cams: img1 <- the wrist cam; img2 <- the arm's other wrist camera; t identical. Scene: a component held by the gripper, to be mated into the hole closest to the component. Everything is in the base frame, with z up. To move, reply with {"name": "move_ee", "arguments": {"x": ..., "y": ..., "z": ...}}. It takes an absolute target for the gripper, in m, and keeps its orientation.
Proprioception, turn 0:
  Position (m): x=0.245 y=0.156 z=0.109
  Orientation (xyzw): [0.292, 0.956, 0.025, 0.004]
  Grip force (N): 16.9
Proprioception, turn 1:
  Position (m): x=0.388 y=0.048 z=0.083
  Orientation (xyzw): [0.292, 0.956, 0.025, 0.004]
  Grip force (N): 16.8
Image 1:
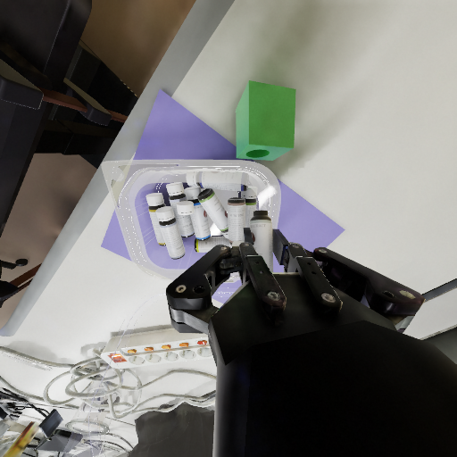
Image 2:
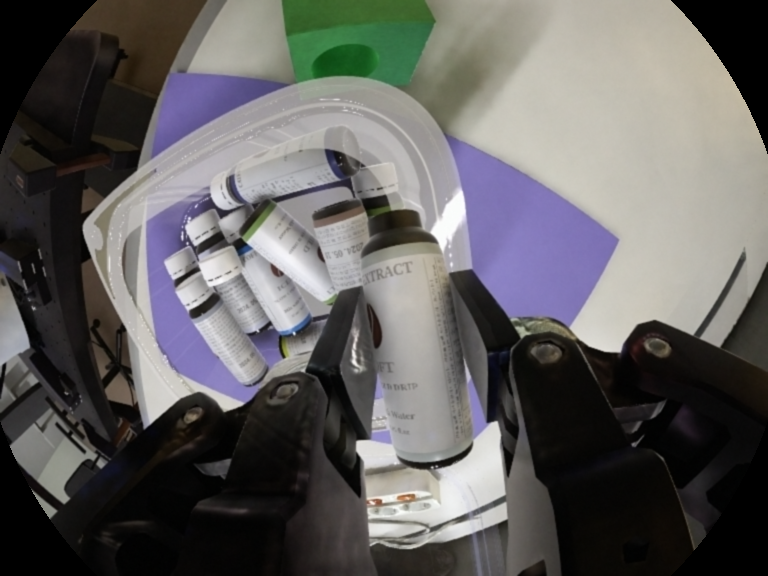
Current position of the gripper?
x=0.388 y=0.048 z=0.083
